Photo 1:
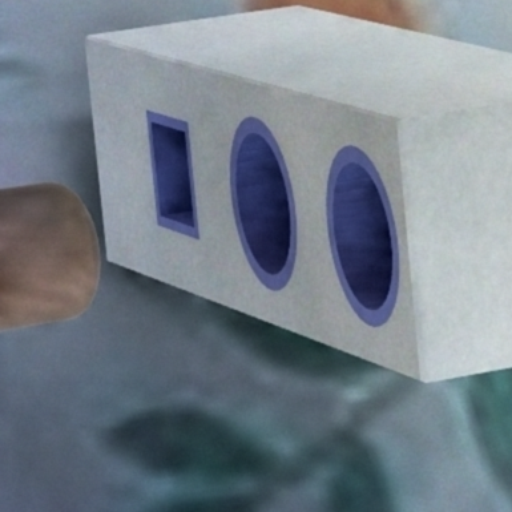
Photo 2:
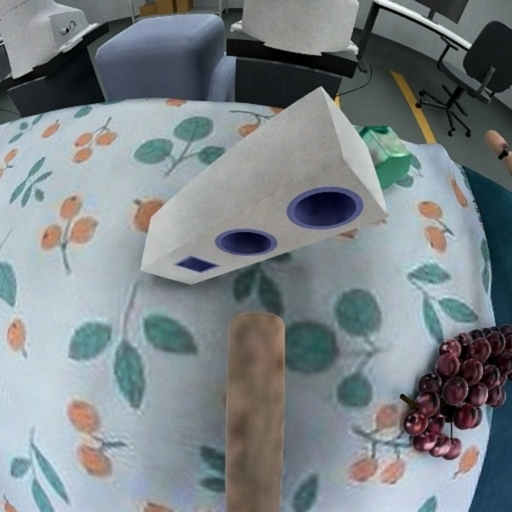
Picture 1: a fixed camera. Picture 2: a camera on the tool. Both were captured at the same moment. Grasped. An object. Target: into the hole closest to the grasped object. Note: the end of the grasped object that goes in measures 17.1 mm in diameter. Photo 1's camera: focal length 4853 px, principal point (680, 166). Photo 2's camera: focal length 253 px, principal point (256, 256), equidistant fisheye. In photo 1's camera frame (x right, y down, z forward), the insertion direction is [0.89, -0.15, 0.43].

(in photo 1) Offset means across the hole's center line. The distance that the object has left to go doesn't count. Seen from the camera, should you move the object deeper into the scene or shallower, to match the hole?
Deeper
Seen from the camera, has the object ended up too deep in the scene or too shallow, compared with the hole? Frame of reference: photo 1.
Too shallow
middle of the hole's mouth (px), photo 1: (262, 203)
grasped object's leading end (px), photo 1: (91, 245)
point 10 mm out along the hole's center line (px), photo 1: (188, 215)
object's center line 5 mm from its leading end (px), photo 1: (53, 251)
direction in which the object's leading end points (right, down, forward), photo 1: [0.89, -0.14, 0.43]
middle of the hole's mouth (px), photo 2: (246, 243)
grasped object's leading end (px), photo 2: (257, 312)
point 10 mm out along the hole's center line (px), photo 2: (245, 270)
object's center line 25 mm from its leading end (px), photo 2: (255, 392)
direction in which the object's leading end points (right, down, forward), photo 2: [0.02, -0.92, 0.39]
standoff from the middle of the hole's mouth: 24.9 mm
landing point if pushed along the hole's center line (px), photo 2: (258, 240)
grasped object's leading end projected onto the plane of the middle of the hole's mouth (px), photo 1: (279, 214)
